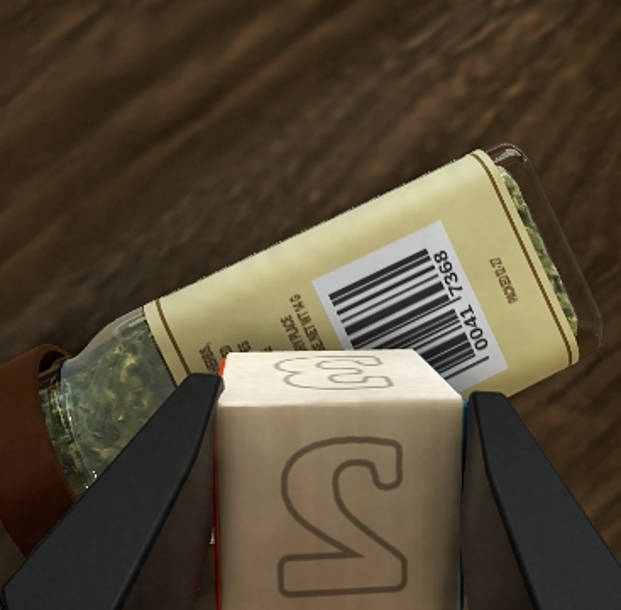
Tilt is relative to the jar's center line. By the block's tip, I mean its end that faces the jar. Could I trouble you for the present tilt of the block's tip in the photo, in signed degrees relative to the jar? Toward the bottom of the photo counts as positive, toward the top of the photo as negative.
-7°
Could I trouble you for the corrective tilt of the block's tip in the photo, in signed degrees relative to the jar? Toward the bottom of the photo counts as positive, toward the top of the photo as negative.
+7°
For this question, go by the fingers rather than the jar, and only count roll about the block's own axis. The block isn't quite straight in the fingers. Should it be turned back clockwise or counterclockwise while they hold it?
It should be turned back clockwise, 4 degrees.
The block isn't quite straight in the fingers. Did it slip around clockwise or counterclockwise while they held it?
It slipped around counterclockwise, 4 degrees.
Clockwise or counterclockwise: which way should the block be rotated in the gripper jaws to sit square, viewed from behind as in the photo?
Clockwise
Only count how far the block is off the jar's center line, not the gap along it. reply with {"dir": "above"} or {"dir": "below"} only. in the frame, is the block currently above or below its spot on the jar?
{"dir": "below"}
